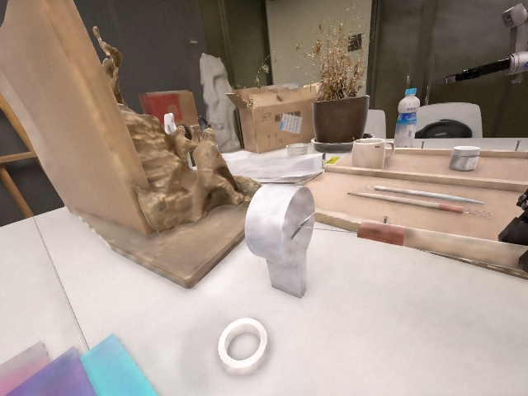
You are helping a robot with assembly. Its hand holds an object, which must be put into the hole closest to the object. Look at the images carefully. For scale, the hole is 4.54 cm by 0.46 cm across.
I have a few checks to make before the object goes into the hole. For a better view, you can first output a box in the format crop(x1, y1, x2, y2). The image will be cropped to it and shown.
crop(208, 60, 528, 380)
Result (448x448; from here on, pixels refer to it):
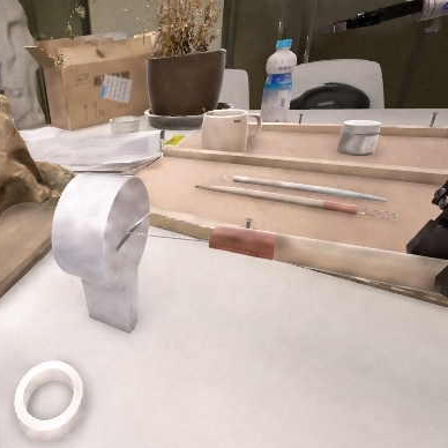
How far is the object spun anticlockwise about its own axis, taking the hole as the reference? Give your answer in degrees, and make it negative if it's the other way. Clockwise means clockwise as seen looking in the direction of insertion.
-8
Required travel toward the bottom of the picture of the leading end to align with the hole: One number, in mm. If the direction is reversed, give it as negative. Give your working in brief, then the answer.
Leading end at (138, 221), hole at (130, 233)
Gap along the axis ≈ 5.7 mm
Pushed straight in, it lands at (130, 220)
Its miss has a component of 12.4 px toward the top of the picture
Scale that way ≈ 1.39 px/mm
Offset = 12.4 / 1.39 = 8.9 mm
Answer: 8.9
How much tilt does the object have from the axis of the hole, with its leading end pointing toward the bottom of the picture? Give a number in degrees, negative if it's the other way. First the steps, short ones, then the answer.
Leading end at (138, 221)
50 mm back along its center line: (214, 236)
If it were straight, that would be at (214, 236)
The difference has a component of 0.3 px toward the top of the picture
At about 1.63 px/mm, that's 0.3 / 1.63 = 0.2 mm
Its rear end leans asin(0.2 / 50) = 0° that way
Answer: 0
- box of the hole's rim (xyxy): [116, 218, 141, 250]
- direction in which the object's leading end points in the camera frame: [-0.83, -0.12, 0.55]
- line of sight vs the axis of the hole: 69 deg
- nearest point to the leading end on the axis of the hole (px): (137, 234)
